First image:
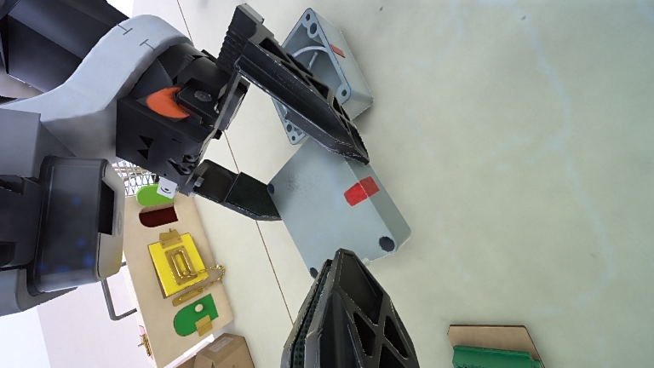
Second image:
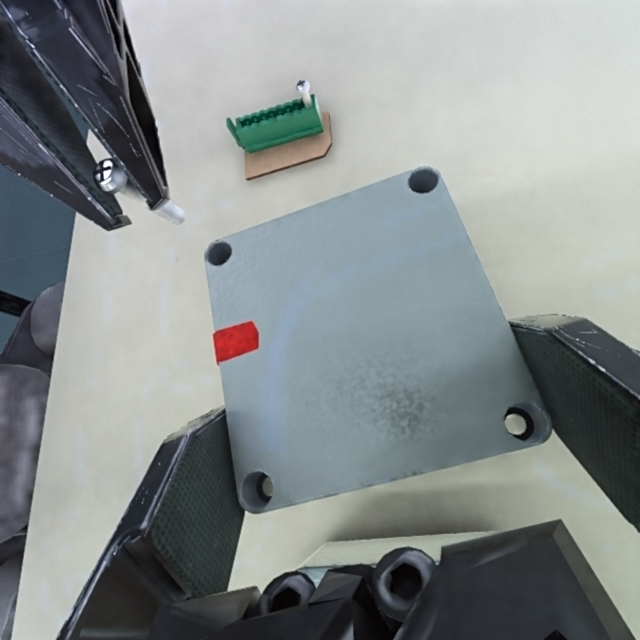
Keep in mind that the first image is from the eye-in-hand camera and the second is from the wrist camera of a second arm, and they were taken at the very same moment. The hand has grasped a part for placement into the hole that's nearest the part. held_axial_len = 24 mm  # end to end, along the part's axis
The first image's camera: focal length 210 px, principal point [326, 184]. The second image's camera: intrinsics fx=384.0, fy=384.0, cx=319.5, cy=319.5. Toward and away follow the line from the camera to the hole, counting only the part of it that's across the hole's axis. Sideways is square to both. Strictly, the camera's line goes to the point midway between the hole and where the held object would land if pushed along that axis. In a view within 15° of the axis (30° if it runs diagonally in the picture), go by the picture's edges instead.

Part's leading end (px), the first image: [366, 261]
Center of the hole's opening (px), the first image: [386, 244]
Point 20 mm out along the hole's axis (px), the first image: [367, 262]
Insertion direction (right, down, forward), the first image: [0.62, -0.16, 0.77]
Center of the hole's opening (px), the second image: [219, 253]
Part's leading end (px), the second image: [180, 217]
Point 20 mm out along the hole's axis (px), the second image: [180, 218]
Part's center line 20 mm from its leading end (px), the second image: [117, 180]
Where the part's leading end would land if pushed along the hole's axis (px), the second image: [220, 254]
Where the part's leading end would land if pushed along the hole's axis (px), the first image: [385, 243]

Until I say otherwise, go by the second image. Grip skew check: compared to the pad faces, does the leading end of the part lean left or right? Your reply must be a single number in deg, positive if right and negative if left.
9

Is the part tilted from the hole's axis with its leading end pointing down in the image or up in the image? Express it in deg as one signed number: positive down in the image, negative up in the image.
-8
